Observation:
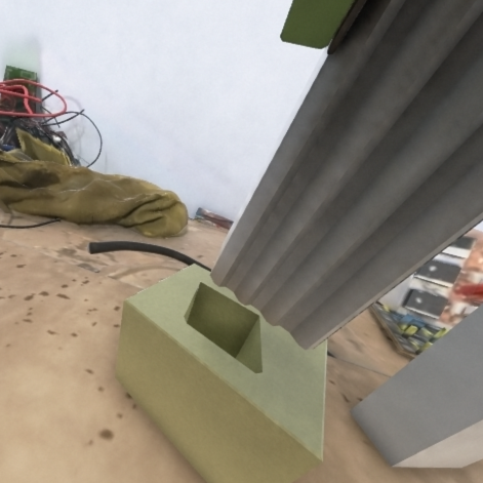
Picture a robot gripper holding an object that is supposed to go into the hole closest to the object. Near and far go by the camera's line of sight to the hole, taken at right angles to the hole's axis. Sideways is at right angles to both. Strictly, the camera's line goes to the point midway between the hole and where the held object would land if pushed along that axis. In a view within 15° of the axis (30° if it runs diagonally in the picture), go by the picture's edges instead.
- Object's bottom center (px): x=255, y=281
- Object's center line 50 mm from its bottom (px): x=418, y=59
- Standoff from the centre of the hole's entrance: 22.4 mm
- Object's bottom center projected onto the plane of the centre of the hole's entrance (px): x=230, y=332

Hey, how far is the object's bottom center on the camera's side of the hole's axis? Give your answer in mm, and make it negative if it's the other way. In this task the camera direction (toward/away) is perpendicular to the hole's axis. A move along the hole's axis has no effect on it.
5.8

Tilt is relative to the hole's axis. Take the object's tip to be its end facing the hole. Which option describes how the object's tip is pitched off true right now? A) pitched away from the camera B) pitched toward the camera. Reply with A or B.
A

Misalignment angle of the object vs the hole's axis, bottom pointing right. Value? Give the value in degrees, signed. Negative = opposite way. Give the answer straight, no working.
-8

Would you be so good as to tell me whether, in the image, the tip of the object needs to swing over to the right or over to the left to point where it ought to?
It needs to swing 8° over to the right.
